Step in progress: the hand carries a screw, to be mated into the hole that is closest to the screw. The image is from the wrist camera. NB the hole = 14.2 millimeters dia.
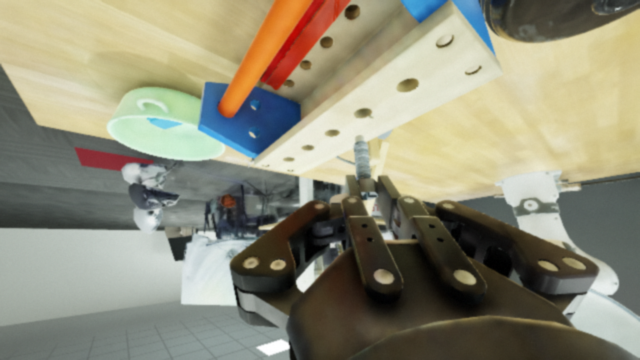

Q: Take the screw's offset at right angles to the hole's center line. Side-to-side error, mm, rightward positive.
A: -4.7 mm
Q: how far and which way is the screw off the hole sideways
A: 4.7 mm left
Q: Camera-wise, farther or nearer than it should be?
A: Farther
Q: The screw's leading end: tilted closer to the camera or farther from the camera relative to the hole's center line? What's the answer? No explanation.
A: farther
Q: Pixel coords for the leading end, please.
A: (359, 137)
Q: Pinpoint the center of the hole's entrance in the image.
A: (362, 113)
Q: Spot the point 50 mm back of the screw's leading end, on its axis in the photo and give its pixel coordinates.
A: (365, 194)
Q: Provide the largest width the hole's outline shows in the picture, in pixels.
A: 18 px
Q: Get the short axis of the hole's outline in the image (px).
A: 10 px
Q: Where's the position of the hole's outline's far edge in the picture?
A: (363, 118)
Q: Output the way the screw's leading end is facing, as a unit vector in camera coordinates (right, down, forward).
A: [-0.02, -0.91, 0.42]
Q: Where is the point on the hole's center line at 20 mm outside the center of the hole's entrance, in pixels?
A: (365, 135)
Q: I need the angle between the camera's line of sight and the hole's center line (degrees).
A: 58°
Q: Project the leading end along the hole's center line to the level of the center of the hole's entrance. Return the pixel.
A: (357, 117)
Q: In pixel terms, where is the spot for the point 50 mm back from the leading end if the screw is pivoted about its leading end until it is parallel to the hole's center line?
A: (364, 197)
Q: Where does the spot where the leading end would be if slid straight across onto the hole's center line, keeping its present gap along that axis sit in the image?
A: (365, 134)
